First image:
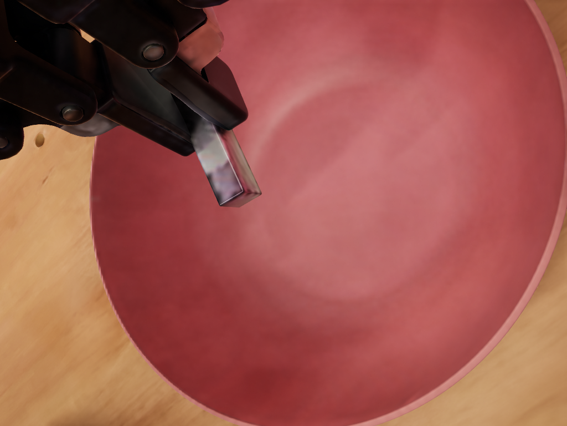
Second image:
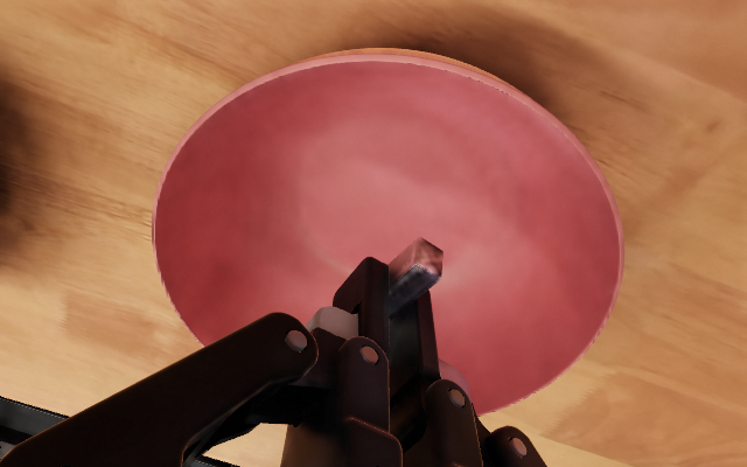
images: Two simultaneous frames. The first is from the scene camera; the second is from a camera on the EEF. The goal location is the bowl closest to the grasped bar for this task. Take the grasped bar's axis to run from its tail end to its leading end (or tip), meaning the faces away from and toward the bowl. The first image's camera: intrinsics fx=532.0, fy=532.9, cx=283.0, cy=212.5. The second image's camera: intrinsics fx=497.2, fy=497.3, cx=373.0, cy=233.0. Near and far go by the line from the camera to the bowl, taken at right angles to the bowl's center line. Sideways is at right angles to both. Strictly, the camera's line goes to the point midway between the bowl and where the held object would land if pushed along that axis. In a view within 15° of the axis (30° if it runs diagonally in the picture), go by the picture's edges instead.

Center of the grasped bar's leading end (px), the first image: [213, 119]
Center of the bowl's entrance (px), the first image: [274, 157]
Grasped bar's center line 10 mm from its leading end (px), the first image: [195, 114]
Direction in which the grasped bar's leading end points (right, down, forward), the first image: [0.40, 0.01, 0.91]
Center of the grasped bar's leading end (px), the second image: [377, 290]
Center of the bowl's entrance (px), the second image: [377, 289]
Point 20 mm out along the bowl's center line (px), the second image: [371, 328]
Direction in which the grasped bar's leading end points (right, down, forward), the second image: [0.17, -0.67, 0.73]
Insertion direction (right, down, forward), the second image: [0.10, -0.57, 0.81]
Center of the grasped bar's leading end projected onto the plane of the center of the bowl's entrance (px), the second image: [382, 257]
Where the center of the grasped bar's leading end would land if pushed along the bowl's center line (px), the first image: [243, 134]
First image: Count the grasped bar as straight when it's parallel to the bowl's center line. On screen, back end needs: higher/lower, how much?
Higher, 4°
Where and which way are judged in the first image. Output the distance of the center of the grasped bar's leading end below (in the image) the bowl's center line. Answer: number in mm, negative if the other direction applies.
-2.5
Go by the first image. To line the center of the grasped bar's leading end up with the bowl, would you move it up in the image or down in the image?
Down
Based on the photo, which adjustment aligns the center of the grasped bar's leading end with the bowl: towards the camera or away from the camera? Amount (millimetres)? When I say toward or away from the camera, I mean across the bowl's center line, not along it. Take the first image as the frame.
Towards, 15.1 mm
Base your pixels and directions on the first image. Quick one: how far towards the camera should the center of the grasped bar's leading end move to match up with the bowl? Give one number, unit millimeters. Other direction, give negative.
15.1
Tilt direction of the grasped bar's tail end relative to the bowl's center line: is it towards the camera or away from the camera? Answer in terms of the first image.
Towards
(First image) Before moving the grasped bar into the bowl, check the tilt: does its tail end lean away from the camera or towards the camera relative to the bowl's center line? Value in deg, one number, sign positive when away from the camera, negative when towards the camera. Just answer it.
-7
